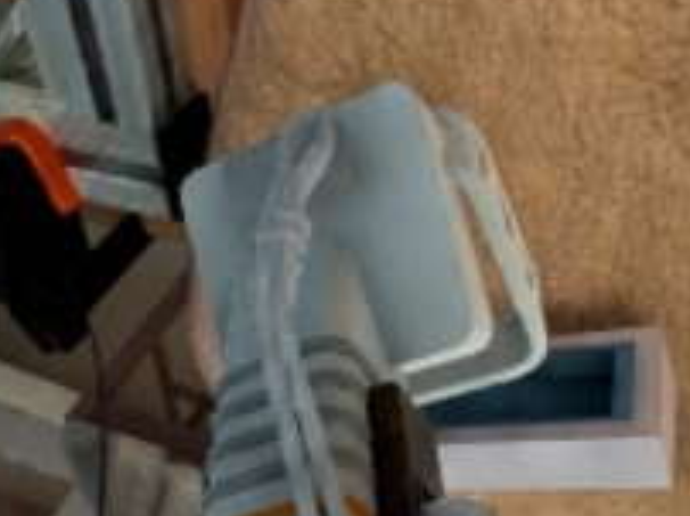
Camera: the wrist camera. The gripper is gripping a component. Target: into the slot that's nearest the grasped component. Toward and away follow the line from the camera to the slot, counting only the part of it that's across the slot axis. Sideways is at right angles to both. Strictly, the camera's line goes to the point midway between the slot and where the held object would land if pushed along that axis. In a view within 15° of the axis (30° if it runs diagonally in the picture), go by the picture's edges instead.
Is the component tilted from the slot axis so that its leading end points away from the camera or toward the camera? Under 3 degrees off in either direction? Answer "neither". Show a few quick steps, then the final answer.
Leading end at (437, 371)
50 mm back along its center line: (368, 255)
If it were straight, that would be at (370, 269)
The difference has a component of 13.8 px away from the camera
At about 2.43 px/mm, that's 13.8 / 2.43 = 5.7 mm
Its tail end leans asin(5.7 / 50) = 7° that way, so its leading end points toward the camera
Answer: Toward
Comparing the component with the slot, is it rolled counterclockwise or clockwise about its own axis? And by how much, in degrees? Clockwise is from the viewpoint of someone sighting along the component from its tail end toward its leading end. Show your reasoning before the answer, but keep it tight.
Across its leading end, its midline runs from (353, 396) to (530, 343)
Matched to the slot, that would run from (356, 380) to (530, 361)
So it's rolled about 13° counterclockwise
Answer: Counterclockwise, 13 degrees
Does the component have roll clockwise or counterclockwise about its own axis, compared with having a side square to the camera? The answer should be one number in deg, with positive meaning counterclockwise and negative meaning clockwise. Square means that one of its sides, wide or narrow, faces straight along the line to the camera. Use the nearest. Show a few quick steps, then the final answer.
Across its leading end, its midline runs from (353, 396) to (530, 343)
Square to the camera, that would run from (356, 420) to (520, 321)
So it's rolled about 21° clockwise
Answer: -21
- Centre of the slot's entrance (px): (499, 388)
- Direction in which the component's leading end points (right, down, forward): [0.42, 0.56, 0.71]
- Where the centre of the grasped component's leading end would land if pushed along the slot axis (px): (464, 411)
